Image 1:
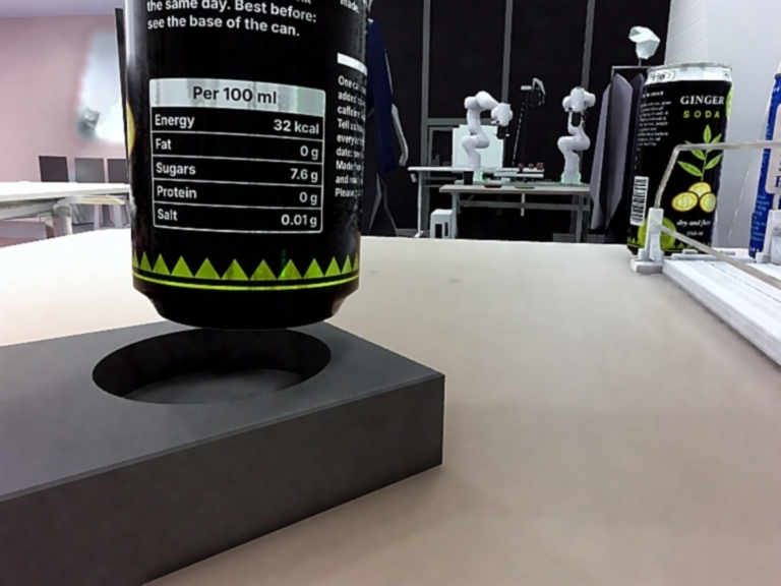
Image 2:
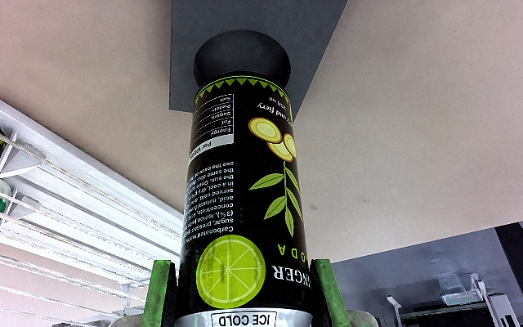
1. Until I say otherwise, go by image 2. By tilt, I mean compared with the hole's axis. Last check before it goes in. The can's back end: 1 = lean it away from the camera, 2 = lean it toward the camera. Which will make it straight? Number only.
2
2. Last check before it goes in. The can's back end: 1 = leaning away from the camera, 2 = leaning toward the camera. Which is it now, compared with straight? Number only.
1
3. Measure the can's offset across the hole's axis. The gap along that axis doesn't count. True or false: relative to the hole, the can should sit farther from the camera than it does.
False
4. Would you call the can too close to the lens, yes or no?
No
